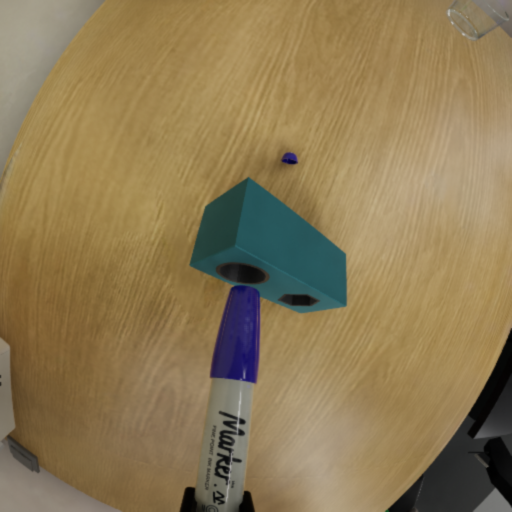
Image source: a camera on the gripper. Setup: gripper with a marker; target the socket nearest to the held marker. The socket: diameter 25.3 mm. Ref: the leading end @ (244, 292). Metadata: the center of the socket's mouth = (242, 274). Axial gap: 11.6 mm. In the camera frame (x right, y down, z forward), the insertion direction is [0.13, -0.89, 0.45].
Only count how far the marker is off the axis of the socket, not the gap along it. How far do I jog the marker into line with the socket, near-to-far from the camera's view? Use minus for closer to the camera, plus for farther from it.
+6 mm

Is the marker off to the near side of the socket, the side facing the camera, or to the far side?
near

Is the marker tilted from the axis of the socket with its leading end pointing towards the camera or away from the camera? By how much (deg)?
7 degrees away

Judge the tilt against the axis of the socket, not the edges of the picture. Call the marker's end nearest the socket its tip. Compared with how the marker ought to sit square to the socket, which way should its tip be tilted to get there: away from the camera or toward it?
Toward it
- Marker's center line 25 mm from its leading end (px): (238, 340)
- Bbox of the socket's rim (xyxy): [219, 264, 265, 283]
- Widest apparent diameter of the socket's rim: 47 px
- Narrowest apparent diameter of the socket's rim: 18 px
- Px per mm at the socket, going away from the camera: 0.7
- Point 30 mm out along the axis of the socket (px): (233, 329)
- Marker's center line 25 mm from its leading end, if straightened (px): (237, 341)
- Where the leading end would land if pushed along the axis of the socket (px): (247, 271)
